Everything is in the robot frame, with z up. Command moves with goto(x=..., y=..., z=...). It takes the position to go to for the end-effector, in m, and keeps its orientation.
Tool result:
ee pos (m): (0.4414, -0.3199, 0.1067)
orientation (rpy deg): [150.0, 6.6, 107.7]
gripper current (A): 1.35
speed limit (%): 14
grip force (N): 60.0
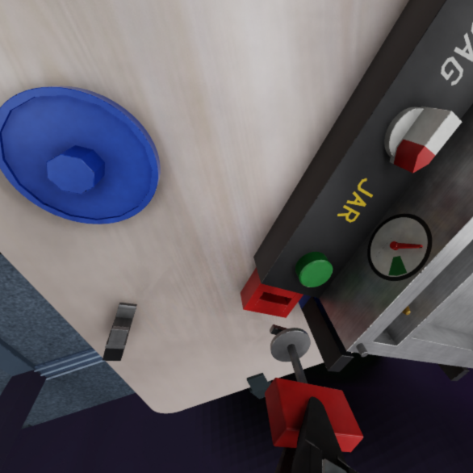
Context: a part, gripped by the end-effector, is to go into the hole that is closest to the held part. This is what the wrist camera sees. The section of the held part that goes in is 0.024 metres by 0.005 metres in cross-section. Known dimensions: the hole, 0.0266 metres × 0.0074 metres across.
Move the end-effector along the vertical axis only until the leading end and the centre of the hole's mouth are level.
goto(x=0.4414, y=-0.3199, z=0.0731)
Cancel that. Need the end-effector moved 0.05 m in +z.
goto(x=0.4414, y=-0.3199, z=0.1567)
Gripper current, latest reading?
1.35 A
